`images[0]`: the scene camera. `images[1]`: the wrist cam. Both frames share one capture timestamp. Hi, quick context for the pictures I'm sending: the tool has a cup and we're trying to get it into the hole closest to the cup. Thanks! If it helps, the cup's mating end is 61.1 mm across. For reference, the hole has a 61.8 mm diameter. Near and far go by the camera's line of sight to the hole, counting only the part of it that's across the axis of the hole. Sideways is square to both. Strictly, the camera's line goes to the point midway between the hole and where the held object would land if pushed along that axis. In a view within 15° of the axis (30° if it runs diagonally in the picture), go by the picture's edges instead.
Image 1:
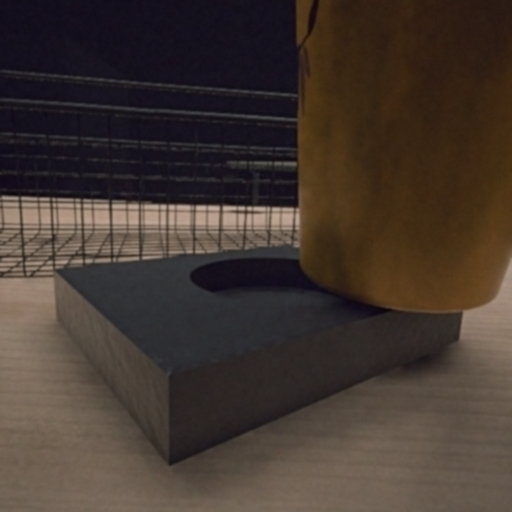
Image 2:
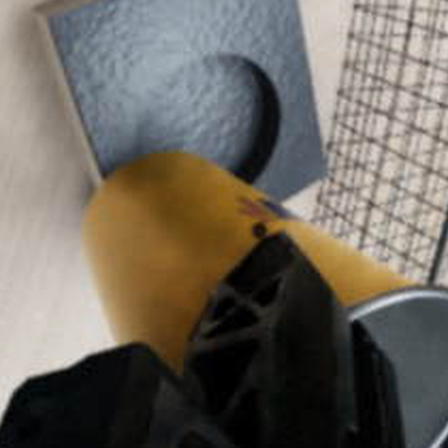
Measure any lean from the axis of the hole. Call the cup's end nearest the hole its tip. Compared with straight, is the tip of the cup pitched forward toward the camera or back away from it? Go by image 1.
The tip is pitched back away from the camera.
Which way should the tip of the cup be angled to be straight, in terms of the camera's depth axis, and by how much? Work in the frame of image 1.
Toward the camera, 4°
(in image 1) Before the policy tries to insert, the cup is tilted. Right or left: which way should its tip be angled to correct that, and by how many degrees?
Right, 2 degrees
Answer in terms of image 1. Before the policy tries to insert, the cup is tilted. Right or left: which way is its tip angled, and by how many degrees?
Left, 2 degrees
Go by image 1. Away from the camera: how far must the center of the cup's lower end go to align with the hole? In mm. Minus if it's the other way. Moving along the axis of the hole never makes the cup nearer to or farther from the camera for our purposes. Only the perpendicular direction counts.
4
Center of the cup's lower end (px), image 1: (391, 277)
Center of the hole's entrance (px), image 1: (279, 276)
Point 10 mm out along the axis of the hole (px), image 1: (280, 247)
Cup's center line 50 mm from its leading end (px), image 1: (417, 112)
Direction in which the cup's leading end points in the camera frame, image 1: [-0.05, 0.96, 0.28]
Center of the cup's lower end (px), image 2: (158, 224)
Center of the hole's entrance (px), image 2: (211, 136)
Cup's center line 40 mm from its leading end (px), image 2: (207, 284)
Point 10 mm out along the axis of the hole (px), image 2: (226, 146)
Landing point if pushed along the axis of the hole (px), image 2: (154, 219)
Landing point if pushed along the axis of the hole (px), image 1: (390, 289)
